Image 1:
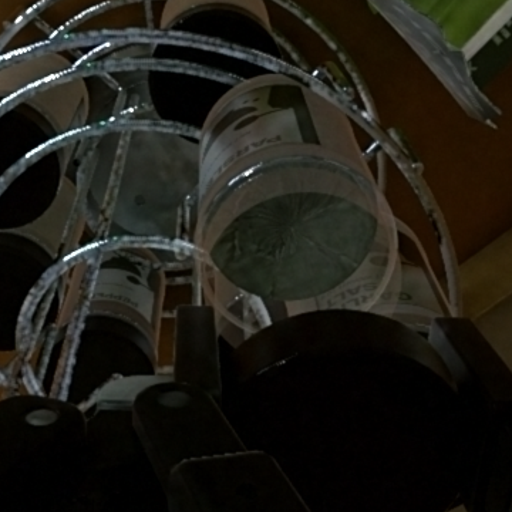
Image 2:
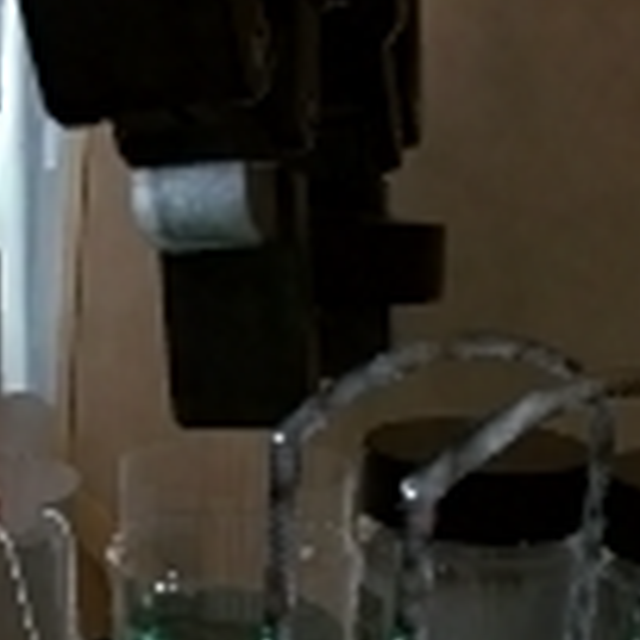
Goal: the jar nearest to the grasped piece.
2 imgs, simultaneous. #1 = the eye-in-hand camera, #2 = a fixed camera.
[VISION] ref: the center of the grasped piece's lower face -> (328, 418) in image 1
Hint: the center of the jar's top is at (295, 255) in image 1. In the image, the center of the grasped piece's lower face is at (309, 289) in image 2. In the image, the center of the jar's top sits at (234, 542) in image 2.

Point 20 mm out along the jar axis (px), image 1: (304, 298)
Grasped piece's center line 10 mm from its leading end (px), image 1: (336, 453)
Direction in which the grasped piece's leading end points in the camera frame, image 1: [0.02, -0.49, 0.87]
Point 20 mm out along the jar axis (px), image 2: (237, 431)
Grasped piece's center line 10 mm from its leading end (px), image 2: (311, 229)
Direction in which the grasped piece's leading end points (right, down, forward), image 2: [-0.03, 0.95, 0.30]
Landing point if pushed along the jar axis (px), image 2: (300, 544)
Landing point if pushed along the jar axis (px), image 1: (305, 300)

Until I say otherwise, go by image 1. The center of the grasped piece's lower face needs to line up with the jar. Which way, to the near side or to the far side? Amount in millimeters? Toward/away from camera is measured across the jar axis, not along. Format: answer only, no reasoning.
Near side, 11.4 mm

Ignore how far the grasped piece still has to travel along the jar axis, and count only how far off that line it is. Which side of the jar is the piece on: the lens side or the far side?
the far side
